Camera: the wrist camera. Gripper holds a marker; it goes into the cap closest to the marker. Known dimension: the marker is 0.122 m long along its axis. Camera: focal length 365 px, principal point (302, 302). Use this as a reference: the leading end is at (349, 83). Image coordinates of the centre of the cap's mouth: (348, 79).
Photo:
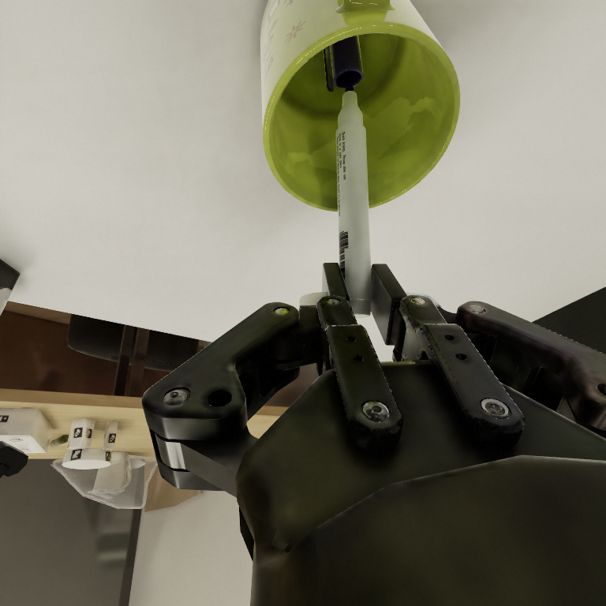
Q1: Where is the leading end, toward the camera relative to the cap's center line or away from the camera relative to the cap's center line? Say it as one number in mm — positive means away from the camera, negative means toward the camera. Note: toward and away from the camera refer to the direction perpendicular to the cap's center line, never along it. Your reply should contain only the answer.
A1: -0.2
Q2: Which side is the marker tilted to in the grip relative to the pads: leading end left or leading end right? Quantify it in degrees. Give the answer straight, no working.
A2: Right, 1 degree
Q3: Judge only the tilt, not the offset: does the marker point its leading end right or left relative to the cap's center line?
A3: Right
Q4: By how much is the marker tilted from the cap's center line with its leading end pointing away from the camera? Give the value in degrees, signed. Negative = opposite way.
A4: +9
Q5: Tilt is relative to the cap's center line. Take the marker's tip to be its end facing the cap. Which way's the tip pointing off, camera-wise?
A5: Away from the camera.
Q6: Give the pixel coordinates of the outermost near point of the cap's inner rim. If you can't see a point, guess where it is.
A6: (347, 71)
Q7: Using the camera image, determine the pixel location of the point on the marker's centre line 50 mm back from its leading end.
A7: (352, 171)
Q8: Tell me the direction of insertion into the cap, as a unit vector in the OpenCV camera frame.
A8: [-0.11, -0.99, 0.05]
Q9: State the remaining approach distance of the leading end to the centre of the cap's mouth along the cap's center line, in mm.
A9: 2.1 mm
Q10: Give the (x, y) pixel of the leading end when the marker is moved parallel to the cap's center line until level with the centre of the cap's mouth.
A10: (348, 79)
